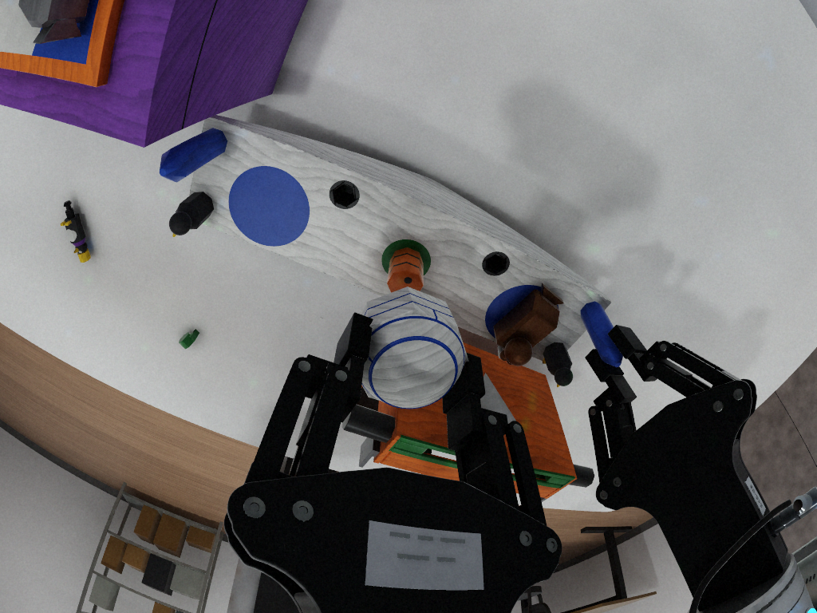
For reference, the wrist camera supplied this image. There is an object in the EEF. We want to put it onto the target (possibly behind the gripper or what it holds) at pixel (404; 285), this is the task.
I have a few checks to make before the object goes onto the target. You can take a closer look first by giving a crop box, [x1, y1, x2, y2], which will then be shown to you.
[290, 240, 520, 470]
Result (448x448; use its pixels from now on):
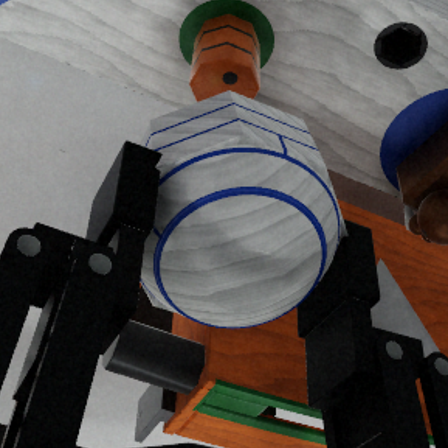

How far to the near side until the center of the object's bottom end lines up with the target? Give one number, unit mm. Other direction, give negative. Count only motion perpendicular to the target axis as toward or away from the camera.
3

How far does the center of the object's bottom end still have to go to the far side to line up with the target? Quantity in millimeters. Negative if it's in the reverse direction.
-3

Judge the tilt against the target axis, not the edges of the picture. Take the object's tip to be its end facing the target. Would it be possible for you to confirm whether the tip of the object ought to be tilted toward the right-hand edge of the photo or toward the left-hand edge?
It ought to be tilted toward the right-hand edge.

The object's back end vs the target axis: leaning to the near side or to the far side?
near side

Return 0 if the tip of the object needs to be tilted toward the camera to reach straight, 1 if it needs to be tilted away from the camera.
0

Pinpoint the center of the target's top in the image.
(223, 87)

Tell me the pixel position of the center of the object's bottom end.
(223, 186)

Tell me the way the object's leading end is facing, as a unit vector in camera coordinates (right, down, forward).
[-0.12, -0.44, 0.89]

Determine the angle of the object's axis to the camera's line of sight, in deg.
31 deg

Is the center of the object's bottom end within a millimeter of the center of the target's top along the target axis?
no

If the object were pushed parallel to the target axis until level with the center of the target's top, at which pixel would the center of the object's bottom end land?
(228, 98)

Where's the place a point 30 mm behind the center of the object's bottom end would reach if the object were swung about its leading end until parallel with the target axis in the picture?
(216, 305)
